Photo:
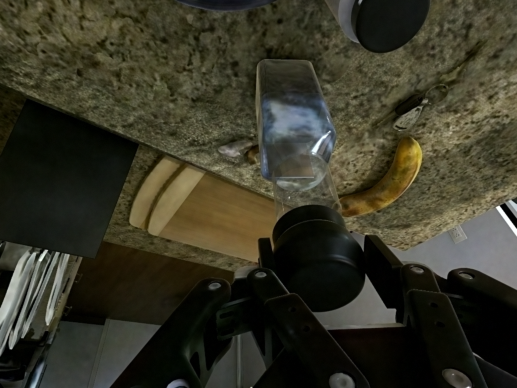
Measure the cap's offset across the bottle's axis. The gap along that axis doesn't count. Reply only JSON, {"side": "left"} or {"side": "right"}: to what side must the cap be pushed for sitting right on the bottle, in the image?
{"side": "right"}
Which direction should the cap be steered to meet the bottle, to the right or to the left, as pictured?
It should be steered to the right.
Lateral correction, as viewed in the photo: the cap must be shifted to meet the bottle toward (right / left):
Right
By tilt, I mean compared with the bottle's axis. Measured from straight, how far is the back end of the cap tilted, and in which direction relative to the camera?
17°, toward the camera
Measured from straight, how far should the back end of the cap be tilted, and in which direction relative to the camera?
17°, away from the camera
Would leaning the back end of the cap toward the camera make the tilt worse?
Yes
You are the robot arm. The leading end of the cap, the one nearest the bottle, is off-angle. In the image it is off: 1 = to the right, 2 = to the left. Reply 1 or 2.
2
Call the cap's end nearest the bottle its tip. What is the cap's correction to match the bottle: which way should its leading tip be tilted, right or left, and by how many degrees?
Right, 3 degrees
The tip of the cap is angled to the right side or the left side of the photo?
It is angled to the left side.
